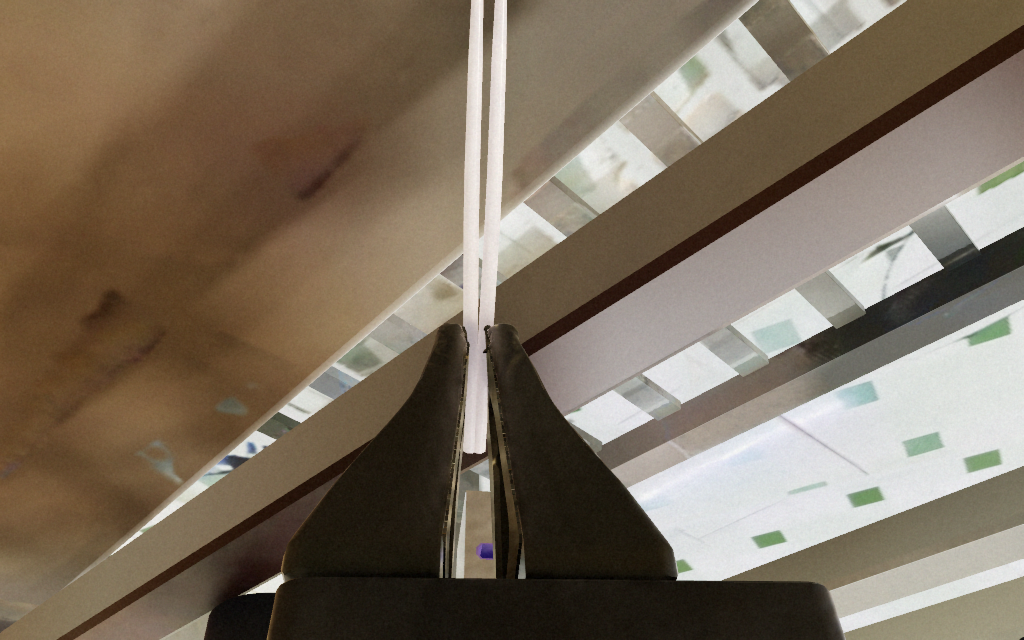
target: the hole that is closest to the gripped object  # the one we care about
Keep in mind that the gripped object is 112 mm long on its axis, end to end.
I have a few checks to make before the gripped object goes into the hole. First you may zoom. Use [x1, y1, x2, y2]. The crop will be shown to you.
[310, 250, 650, 590]
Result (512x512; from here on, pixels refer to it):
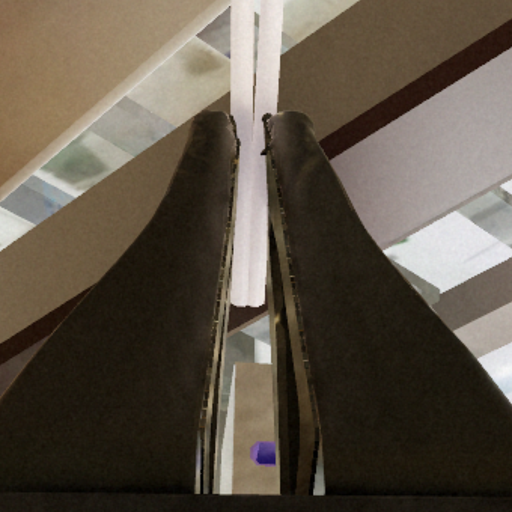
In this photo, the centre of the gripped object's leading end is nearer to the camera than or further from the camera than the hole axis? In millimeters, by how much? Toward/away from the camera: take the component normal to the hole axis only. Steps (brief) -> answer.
Leading end at [247, 301], hole at [273, 453]
Gap along the axis ≈ 47.6 mm
Pushed straight in, it lands at [224, 453]
Its miss has a component of 8.3 px nearer to the camera
Scale that way ≈ 5.34 px/mm
Offset = 8.3 / 5.34 = 1.6 mm
Final answer: Nearer, 1.6 mm
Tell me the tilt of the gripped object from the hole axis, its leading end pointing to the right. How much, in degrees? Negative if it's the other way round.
7
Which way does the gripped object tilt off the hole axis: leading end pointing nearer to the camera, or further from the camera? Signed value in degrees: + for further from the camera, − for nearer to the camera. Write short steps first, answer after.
Leading end at [247, 301]
30 mm back along its center line: [253, 108]
If it were straight, that would be at [266, 171]
The difference has a component of 76.9 px further from the camera
At about 5.74 px/mm, that's 76.9 / 5.74 = 13.4 mm
Its rear end leans asin(13.4 / 30) = 27° that way, so its leading end points nearer to the camera
Final answer: -27
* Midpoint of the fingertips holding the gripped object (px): [252, 140]
